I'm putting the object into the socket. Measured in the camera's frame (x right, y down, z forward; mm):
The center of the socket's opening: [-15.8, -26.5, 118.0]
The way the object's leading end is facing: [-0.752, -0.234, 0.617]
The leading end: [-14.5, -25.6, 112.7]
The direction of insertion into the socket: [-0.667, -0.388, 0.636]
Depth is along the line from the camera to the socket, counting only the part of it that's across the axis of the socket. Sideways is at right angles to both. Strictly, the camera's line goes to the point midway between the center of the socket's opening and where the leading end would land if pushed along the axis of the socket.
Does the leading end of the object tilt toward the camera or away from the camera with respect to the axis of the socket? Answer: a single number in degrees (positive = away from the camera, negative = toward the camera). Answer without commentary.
-3
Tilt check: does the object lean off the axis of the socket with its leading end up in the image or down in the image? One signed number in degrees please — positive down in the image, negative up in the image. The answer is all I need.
10
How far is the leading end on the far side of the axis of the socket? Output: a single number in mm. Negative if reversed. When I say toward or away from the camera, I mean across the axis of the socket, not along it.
-3.0
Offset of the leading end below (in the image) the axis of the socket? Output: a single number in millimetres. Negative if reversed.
-0.5
